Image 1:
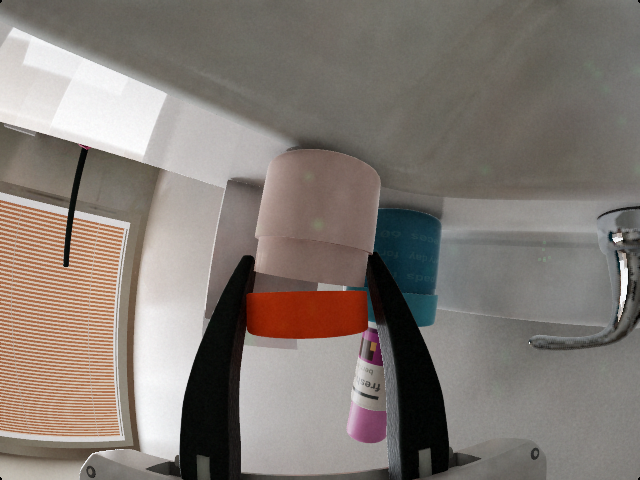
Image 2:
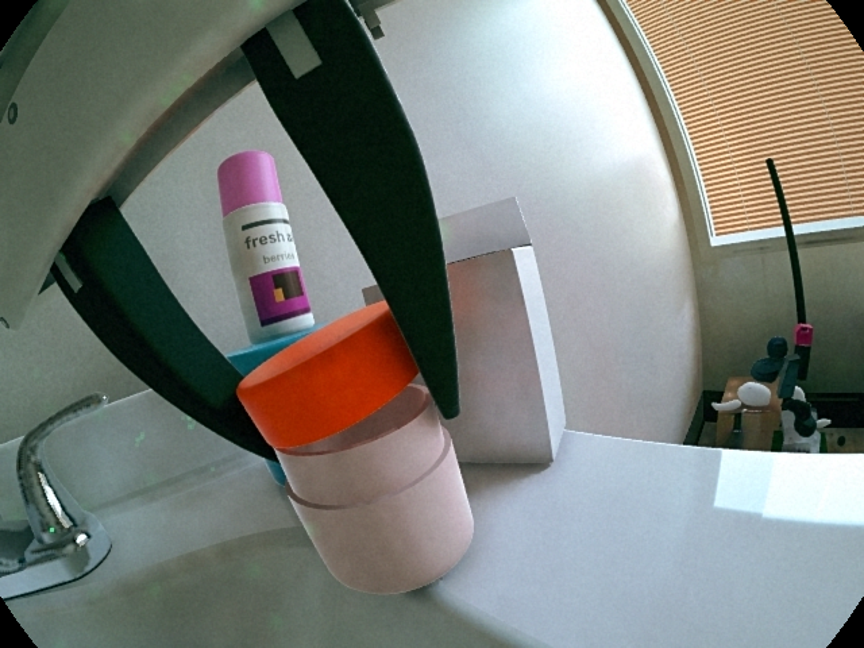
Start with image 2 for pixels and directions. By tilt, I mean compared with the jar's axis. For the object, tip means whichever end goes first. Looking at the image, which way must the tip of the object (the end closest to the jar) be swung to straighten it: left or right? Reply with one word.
left
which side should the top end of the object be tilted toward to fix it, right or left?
right
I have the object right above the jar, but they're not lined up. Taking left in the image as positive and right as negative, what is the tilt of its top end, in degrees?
11.9°
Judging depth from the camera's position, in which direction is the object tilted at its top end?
Toward the camera's position
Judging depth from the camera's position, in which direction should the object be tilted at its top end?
Away from the camera's position
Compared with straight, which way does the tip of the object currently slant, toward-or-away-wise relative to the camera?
Away from the camera
